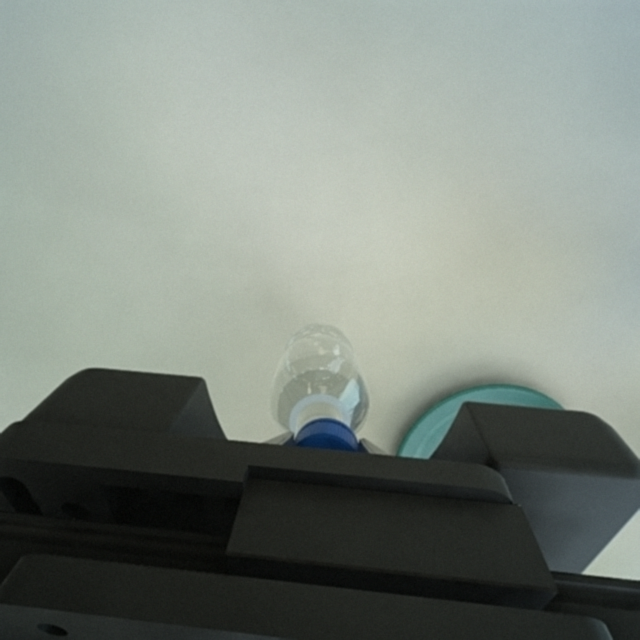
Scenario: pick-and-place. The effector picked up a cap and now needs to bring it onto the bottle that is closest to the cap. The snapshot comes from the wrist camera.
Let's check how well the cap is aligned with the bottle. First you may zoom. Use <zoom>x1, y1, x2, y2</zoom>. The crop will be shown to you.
<zoom>280, 410, 380, 510</zoom>
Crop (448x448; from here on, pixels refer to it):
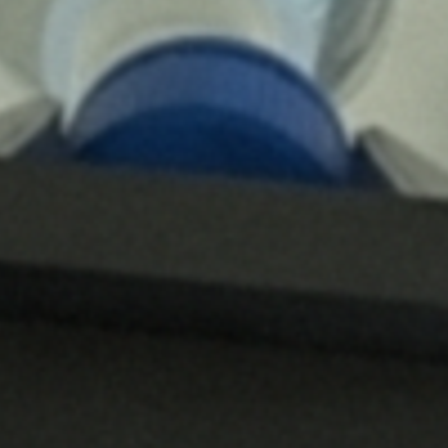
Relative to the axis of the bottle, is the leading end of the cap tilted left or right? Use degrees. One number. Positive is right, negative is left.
+6
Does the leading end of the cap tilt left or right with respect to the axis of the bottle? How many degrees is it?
Right, 6°
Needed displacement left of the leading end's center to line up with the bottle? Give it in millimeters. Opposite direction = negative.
+2.8
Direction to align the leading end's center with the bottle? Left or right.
Left
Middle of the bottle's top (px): (179, 114)
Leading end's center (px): (207, 171)
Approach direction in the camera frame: [-0.01, -0.20, 0.98]
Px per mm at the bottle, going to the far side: 8.4
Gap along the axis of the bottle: 10.2 mm
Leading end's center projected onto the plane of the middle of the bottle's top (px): (205, 119)
